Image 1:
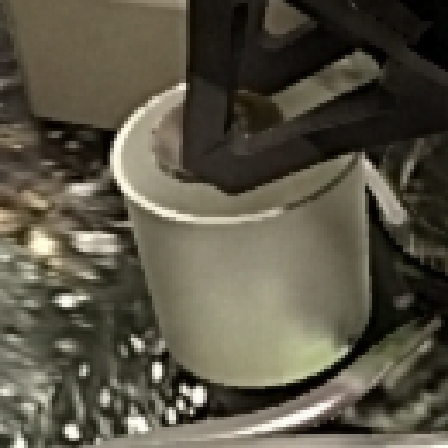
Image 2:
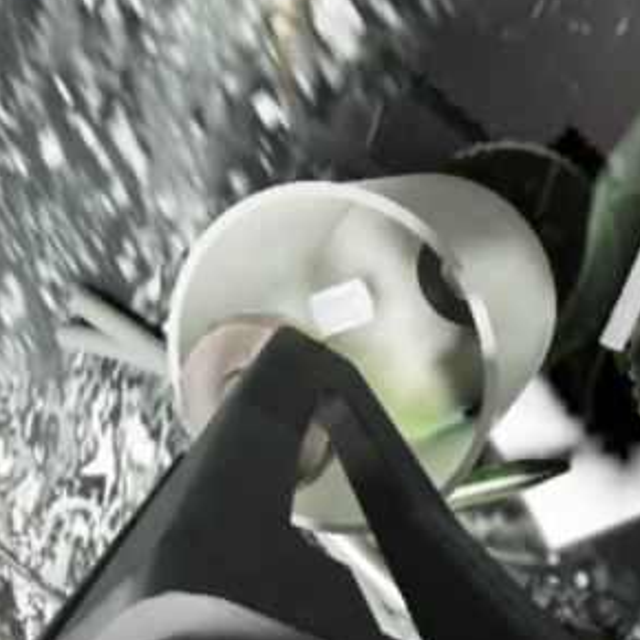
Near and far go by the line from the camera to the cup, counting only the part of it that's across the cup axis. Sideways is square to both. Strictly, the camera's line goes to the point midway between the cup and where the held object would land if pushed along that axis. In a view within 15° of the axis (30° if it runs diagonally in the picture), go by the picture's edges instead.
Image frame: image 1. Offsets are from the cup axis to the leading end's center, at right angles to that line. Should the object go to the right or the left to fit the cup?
It should go to the right.
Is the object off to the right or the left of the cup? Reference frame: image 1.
It's off to the left.
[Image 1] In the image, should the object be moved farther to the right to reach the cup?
Yes
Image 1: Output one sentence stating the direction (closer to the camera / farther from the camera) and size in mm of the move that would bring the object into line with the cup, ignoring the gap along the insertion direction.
Move it 7 mm farther from the camera.
